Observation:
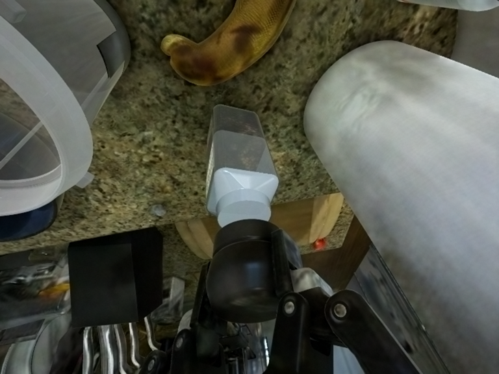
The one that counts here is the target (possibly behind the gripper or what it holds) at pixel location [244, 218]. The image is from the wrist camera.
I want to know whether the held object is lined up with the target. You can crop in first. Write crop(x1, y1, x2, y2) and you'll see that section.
crop(150, 184, 340, 374)
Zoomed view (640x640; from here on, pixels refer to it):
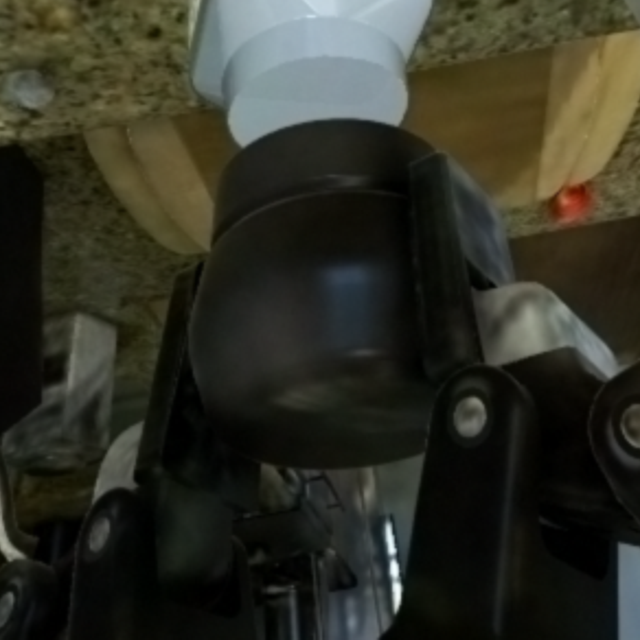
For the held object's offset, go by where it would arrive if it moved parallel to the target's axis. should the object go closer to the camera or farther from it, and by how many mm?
farther from the camera, 4 mm
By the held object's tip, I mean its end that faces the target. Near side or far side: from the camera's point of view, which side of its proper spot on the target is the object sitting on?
Near side
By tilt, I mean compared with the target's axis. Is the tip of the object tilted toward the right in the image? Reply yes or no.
yes
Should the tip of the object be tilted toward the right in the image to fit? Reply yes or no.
no
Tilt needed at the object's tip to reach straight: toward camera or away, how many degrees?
Toward, 4°
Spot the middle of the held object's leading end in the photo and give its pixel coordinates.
[334, 193]
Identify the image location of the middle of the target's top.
[319, 118]
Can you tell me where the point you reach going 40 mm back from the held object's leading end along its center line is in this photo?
[352, 405]
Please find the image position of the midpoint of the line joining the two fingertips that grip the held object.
[332, 229]
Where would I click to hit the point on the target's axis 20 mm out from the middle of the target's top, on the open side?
[330, 195]
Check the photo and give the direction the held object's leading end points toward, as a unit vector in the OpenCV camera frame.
[-0.07, -0.65, 0.75]
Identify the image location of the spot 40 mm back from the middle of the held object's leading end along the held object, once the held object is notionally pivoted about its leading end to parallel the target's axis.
[367, 409]
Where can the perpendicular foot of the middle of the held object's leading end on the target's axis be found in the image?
[331, 204]
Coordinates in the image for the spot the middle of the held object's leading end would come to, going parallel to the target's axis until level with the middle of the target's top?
[321, 105]
